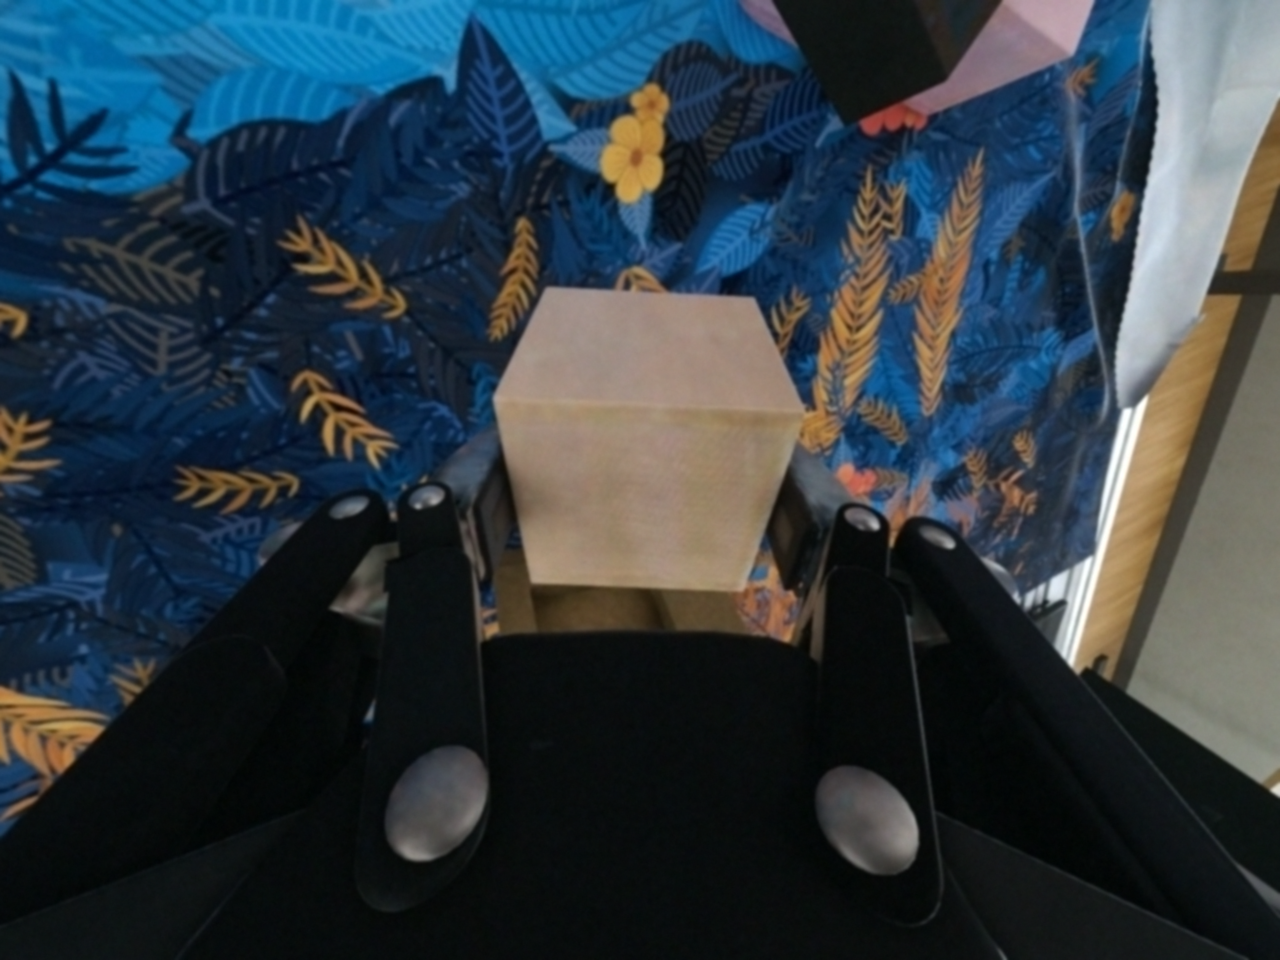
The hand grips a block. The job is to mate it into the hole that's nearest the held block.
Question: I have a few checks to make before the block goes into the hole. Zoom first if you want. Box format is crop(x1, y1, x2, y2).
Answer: crop(340, 210, 1000, 870)
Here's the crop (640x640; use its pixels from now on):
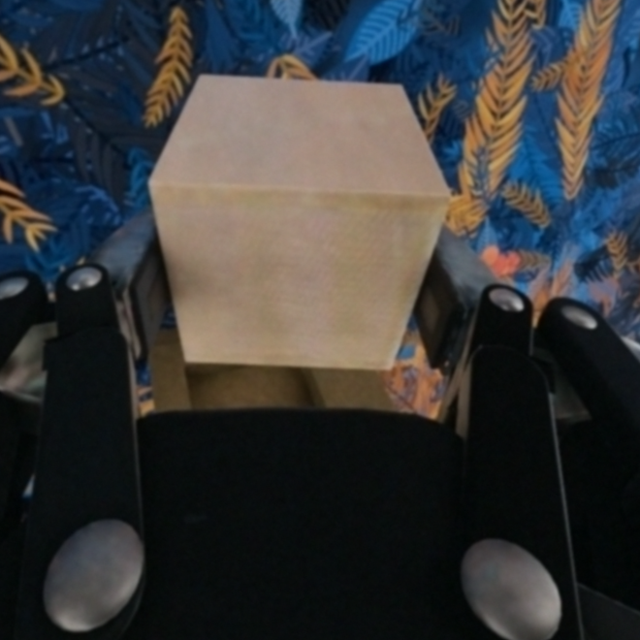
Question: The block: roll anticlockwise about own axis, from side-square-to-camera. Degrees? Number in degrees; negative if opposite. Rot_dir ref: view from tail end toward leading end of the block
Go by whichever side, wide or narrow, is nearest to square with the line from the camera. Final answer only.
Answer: 1
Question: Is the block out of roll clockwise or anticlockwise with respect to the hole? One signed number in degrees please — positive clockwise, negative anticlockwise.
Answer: 20
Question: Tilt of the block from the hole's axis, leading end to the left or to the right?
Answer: right
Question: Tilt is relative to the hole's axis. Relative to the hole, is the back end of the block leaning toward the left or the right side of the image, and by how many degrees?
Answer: Toward the left side, 7 degrees
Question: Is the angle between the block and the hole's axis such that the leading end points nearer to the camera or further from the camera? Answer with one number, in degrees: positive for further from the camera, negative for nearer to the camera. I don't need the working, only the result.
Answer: -1
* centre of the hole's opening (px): [261, 409]
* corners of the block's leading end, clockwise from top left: [214, 234], [368, 241], [391, 371], [184, 362]
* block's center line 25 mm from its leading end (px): [294, 235]
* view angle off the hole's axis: 27°
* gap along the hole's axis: 81.8 mm
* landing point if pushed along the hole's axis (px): [262, 407]
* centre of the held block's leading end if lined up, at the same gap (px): [289, 294]
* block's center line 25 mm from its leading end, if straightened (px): [303, 237]
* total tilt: 7°
